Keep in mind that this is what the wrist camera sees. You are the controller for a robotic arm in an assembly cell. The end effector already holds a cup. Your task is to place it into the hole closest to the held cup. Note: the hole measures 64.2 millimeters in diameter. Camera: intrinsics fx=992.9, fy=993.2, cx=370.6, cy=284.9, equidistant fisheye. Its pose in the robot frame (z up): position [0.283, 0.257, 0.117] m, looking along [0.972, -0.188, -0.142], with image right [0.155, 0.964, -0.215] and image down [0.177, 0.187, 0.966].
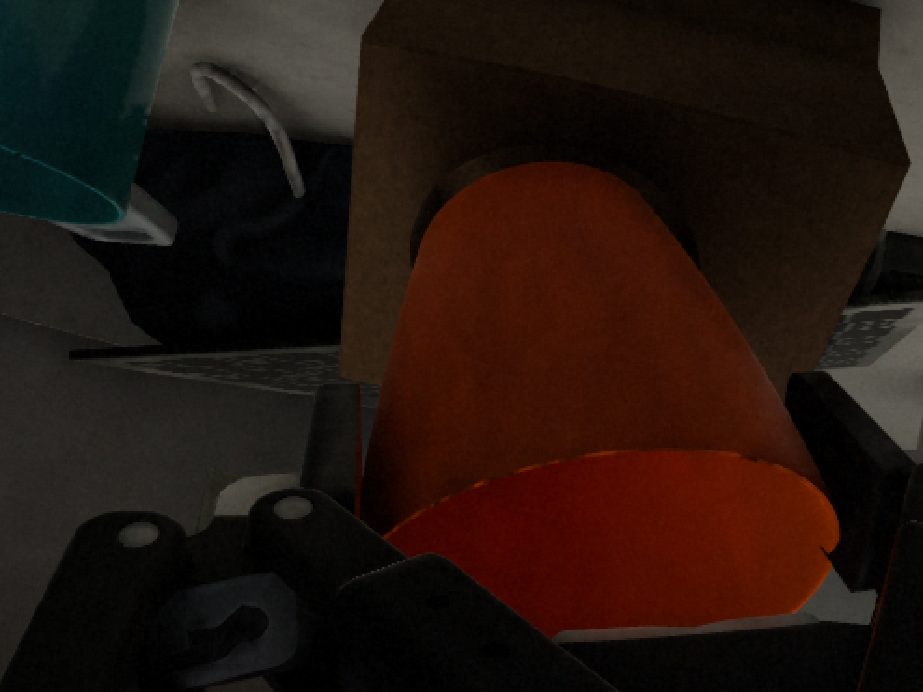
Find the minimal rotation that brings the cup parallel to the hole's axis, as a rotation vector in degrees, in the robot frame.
[12, -2, 10]

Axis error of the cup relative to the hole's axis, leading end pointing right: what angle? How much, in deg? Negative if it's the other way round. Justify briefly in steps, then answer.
Leading end at [539, 257]
50 mm back along its center line: [574, 450]
If it were straight, that would be at [498, 436]
The difference has a component of 77.7 px right
At about 5.8 px/mm, that's 77.7 / 5.8 = 13.4 mm
Its rear end leans asin(13.4 / 50) = 16° that way, so its leading end points left
=> -16

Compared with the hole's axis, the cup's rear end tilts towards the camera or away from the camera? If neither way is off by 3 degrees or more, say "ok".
ok

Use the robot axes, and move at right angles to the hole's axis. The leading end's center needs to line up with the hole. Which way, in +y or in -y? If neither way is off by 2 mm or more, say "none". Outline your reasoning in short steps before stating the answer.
Move right ≈ 3.4 mm, along [0.02, 1.00, 0.02]
Move away from the camera ≈ 8.6 mm, along [0.77, -0.03, 0.64]
y: 3.4 × 1.0 + 8.6 × -0.03 = 3.1 mm
=> +y

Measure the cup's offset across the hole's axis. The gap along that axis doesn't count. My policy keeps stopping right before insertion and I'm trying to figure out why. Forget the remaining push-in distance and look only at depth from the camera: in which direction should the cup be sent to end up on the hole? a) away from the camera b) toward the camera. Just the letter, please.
a

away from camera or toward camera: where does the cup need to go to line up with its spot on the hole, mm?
away from camera, 8.6 mm

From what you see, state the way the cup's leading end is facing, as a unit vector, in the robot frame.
[0.59, -0.27, -0.76]
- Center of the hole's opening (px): [553, 271]
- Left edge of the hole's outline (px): [410, 241]
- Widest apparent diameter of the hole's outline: 292 px
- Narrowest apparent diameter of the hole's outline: 229 px
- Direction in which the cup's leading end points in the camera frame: [0.00, -0.68, 0.73]
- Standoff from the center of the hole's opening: 7.0 mm
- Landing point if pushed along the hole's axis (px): [544, 237]
